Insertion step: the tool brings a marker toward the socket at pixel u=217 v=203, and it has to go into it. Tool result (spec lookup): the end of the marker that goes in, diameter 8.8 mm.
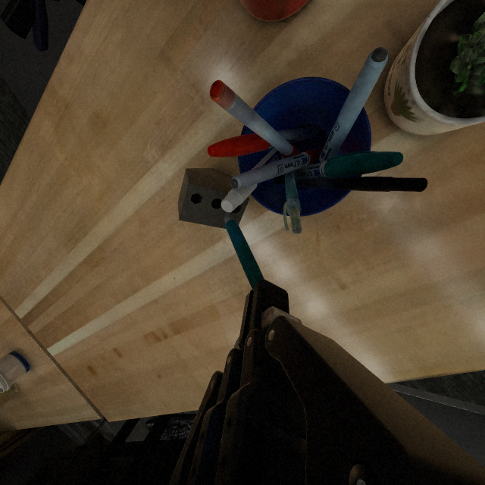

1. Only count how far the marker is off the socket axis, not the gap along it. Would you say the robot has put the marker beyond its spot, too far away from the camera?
Yes
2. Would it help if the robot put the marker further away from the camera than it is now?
No
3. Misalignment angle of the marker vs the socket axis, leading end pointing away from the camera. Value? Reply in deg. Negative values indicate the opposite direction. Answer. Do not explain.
-14
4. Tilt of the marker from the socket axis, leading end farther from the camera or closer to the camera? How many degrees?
closer, 14 degrees
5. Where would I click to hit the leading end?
(225, 212)
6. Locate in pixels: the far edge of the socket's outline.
(219, 208)
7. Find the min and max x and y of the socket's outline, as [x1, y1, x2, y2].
[211, 198, 222, 209]
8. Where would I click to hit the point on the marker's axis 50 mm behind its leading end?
(245, 256)
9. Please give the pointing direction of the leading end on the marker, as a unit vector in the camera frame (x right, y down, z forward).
[-0.35, -0.74, 0.58]
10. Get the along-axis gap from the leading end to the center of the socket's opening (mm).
10.5 mm
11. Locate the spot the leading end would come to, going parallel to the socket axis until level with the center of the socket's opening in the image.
(223, 207)
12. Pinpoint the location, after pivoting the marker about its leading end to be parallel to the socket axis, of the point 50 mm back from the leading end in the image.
(241, 246)
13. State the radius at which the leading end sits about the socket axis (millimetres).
7.0 mm
